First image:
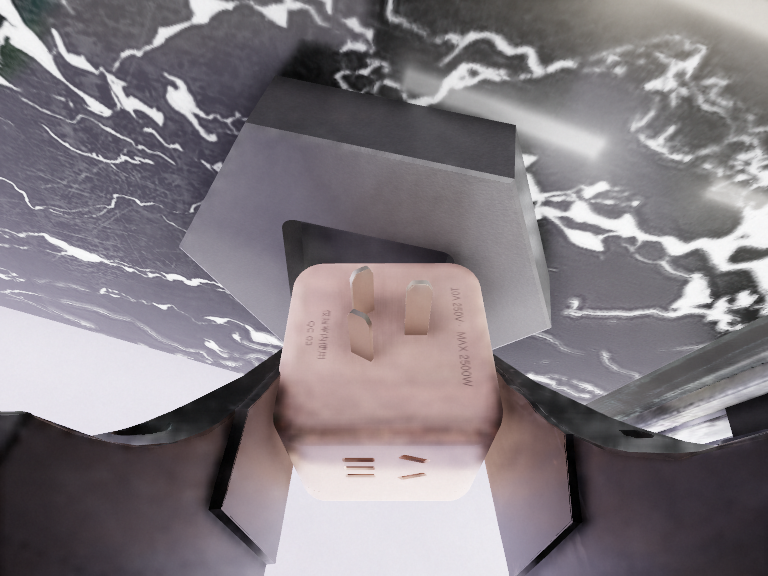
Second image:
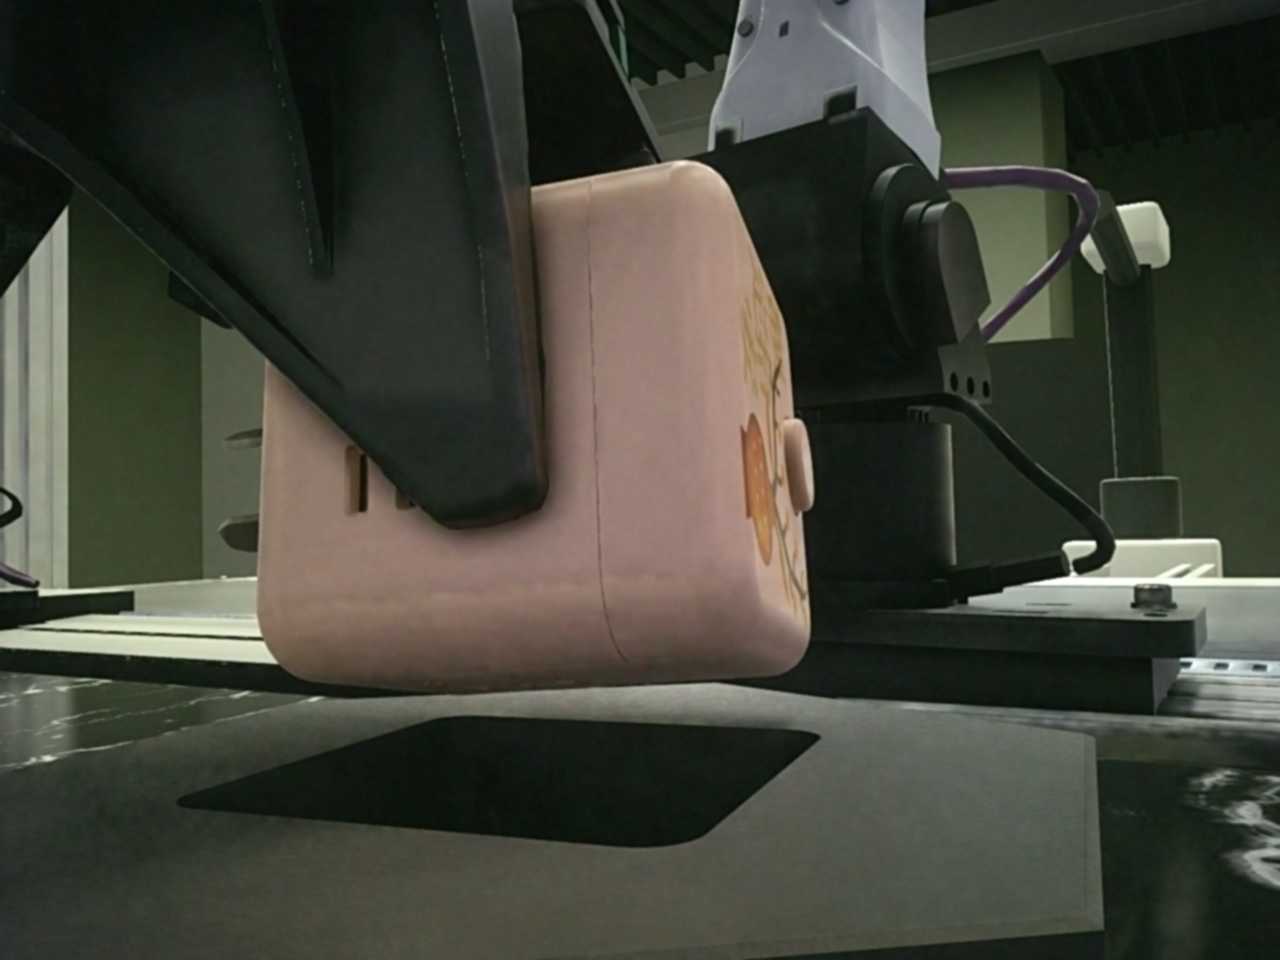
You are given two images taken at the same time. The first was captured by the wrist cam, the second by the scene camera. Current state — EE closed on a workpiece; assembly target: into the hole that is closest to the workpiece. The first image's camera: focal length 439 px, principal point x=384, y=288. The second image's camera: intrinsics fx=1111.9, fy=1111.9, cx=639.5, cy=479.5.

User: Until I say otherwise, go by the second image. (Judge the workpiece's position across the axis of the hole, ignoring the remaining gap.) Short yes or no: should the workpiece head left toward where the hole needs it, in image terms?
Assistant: Yes

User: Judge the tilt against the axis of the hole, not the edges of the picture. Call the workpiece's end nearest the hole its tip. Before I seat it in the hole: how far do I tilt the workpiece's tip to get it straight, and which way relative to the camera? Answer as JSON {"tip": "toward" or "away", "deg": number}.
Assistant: {"tip": "away", "deg": 11}

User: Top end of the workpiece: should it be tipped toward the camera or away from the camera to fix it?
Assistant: toward

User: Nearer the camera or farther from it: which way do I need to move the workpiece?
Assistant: Nearer the camera.

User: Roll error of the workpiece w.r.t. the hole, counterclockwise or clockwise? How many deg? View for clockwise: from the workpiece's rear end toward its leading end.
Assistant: Counterclockwise, 7°

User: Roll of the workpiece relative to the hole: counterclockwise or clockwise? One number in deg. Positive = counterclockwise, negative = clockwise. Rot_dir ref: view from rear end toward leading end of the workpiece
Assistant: +7

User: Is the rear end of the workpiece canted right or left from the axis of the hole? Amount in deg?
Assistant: 0°

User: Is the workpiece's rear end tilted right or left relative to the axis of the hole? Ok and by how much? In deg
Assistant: 0°

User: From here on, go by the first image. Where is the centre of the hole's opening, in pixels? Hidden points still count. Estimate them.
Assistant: x=362, y=287

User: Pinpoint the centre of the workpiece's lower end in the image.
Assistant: x=386, y=312

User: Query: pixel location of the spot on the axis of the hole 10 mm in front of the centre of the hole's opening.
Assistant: x=356, y=309

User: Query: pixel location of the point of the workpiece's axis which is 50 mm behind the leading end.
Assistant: x=387, y=450

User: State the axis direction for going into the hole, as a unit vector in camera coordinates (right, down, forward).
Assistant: [0.19, -0.80, 0.58]

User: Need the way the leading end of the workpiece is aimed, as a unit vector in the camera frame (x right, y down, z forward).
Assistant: [0.00, -0.76, 0.64]

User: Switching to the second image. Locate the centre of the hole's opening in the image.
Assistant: x=532, y=763

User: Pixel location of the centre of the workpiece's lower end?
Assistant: x=565, y=678

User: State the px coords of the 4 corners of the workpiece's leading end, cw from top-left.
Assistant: x=269, y=682, x=740, y=649, x=801, y=676, x=451, y=698

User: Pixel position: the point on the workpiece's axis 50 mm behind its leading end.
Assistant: x=555, y=316

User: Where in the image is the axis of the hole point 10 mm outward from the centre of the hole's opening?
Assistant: x=531, y=679

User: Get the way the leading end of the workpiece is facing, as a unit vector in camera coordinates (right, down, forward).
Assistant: [0.04, 0.97, -0.24]

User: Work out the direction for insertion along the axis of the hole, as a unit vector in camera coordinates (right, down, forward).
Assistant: [0.02, 1.00, -0.04]

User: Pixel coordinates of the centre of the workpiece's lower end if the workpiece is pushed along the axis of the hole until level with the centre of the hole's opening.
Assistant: x=567, y=746

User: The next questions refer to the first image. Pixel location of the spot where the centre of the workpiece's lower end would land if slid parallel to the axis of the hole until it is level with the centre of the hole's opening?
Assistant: x=390, y=293
